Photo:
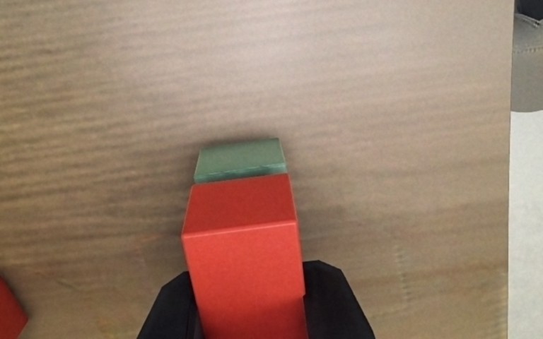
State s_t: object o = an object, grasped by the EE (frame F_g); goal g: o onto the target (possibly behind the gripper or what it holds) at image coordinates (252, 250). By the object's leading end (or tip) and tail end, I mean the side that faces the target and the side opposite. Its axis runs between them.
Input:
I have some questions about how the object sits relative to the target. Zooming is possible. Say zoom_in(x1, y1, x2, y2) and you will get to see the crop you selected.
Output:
zoom_in(10, 9, 340, 339)
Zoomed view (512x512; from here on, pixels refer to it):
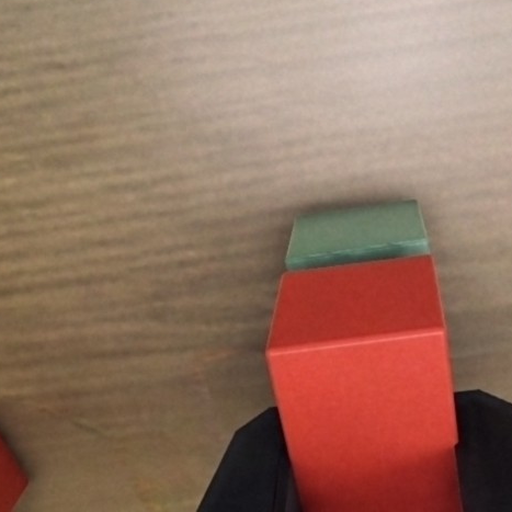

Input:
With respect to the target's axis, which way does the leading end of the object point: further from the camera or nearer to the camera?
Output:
Nearer

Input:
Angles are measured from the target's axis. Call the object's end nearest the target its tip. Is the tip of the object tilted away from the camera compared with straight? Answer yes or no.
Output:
no

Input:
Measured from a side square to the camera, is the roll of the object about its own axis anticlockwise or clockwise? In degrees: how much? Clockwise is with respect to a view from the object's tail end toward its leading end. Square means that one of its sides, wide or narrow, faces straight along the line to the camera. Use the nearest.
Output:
6.5 deg anticlockwise

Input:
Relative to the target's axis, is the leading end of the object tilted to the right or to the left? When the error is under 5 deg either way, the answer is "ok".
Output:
ok

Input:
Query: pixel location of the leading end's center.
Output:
(377, 387)

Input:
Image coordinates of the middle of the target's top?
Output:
(376, 374)

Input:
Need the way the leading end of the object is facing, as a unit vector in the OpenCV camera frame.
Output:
[-0.05, -0.42, 0.91]

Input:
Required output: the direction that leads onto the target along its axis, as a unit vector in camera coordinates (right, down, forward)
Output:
[-0.06, -0.34, 0.94]

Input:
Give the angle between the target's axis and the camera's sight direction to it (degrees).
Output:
29.0

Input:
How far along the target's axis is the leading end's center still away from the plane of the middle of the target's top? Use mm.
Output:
5.7 mm

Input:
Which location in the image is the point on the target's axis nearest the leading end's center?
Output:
(377, 387)

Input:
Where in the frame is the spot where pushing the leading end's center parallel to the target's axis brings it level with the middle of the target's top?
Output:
(376, 374)

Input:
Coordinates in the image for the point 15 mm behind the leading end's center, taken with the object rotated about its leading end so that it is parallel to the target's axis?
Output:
(379, 426)
